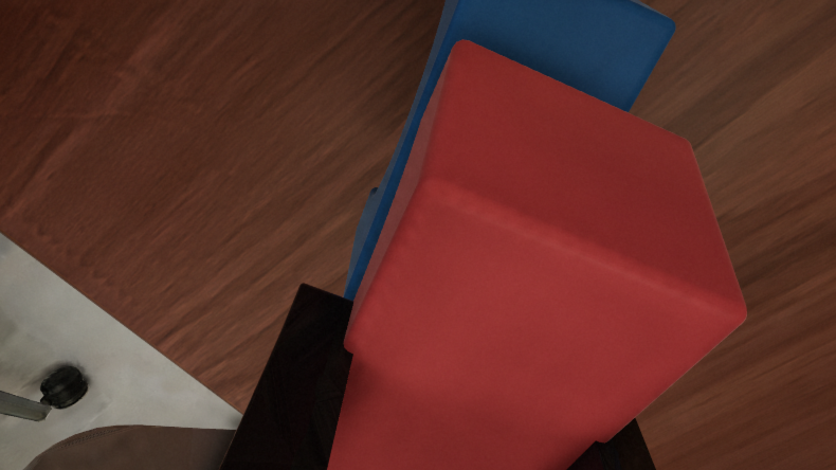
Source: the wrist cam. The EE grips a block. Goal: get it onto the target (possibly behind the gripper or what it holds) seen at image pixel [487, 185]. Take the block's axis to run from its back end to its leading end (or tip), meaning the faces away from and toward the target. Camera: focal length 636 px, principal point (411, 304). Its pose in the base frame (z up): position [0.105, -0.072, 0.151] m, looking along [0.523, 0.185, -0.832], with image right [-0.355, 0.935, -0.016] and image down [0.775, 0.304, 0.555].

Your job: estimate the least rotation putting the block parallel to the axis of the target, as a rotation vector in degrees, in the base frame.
[-3, -12, 0]
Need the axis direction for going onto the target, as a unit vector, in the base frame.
[0.00, 0.00, -1.00]
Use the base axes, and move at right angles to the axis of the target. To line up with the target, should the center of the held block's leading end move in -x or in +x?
-x
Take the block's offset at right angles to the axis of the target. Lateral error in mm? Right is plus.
-5 mm
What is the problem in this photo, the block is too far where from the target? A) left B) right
A
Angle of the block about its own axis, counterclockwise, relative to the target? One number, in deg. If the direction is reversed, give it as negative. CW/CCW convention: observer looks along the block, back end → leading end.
-1
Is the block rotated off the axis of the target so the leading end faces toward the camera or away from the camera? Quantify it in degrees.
toward, 8°
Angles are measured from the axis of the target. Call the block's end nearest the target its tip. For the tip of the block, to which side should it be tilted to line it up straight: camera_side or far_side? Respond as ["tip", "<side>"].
["tip", "far_side"]
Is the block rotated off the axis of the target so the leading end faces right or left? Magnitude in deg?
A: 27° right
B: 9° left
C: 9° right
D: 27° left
C
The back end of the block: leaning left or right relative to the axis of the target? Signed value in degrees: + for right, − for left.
-9
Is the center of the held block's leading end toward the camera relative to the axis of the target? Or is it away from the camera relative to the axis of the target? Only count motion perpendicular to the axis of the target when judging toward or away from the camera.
away
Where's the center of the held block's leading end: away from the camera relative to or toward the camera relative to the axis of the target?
away
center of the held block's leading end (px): (467, 271)
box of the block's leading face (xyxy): [316, 31, 694, 415]
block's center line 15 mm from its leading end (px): (457, 348)
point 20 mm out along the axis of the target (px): (500, 249)
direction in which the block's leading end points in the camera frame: [0.14, -0.68, 0.72]
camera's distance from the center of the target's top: 9.9 cm
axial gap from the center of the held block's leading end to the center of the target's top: 13 mm
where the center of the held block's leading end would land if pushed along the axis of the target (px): (462, 230)
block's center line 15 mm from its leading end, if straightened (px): (474, 333)
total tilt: 12°
